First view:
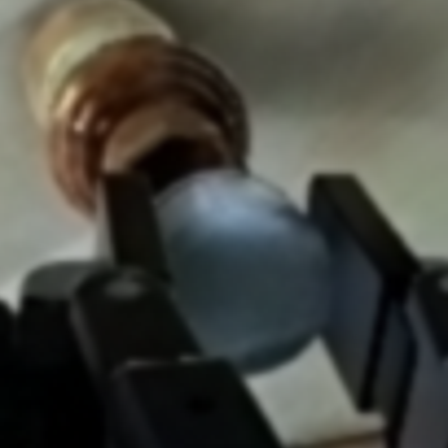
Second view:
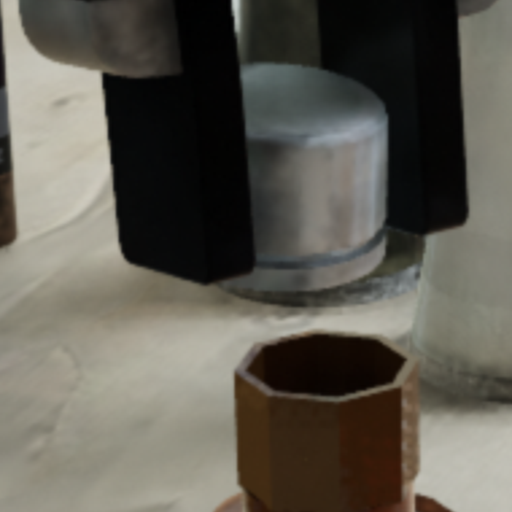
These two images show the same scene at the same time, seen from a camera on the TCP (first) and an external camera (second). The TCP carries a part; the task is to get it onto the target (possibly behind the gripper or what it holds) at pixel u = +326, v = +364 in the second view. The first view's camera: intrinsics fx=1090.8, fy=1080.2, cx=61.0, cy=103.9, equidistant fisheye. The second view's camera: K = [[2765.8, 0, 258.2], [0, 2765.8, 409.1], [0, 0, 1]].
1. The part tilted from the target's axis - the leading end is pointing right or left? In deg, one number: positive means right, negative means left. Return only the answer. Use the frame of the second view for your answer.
-5
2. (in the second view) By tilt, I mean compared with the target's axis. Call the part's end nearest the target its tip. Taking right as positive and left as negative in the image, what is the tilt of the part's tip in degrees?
-5°
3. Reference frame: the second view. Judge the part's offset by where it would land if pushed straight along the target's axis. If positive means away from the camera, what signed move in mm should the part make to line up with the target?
-3.7 mm
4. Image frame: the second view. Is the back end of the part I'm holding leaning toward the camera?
Yes.
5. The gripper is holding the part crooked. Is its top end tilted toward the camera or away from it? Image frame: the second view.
toward
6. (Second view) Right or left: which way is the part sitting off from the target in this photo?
left
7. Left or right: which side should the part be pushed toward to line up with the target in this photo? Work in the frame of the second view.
right
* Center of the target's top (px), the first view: (184, 193)
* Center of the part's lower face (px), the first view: (220, 259)
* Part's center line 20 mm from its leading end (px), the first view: (245, 290)
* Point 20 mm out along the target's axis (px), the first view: (207, 227)
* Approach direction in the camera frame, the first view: [-0.07, -0.19, 0.98]
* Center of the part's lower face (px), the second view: (271, 243)
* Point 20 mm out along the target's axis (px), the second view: (322, 221)
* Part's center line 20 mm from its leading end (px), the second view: (281, 99)
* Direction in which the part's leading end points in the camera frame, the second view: [-0.06, 0.88, 0.47]
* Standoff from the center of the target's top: 15.7 mm
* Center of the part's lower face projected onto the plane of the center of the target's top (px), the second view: (275, 354)
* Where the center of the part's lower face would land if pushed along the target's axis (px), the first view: (201, 230)
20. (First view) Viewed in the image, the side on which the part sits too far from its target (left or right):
Right
